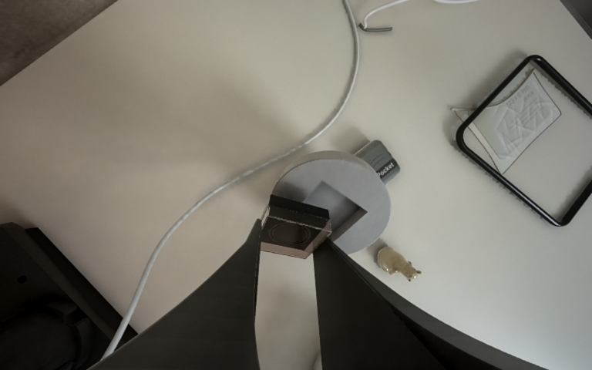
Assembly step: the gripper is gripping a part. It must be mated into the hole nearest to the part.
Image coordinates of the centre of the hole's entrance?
[327, 215]
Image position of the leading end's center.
[290, 218]
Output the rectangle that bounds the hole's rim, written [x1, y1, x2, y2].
[289, 179, 368, 243]
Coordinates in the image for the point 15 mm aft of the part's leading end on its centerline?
[289, 237]
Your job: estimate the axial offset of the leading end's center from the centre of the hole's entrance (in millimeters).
11.2 mm
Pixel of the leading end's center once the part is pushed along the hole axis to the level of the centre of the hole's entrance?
[292, 210]
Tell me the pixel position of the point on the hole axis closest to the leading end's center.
[327, 224]
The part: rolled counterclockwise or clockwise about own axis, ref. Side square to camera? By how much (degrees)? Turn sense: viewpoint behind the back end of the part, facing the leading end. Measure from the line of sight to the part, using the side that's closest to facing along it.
Clockwise, 18 deg
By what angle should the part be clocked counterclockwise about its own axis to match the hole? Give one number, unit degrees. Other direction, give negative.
-12
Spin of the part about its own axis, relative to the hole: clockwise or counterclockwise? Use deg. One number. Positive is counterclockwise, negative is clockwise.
12
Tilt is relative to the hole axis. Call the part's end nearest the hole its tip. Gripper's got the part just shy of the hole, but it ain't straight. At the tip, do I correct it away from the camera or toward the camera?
Away
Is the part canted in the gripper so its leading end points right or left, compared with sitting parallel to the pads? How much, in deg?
Right, 1 deg
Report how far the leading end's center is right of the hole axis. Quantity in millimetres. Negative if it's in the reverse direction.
-27.1
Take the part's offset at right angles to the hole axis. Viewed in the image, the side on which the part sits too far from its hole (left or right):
Left
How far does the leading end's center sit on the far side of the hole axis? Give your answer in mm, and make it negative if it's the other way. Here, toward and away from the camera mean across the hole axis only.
-0.3
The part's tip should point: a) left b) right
b
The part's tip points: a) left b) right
a
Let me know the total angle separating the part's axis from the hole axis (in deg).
17 deg
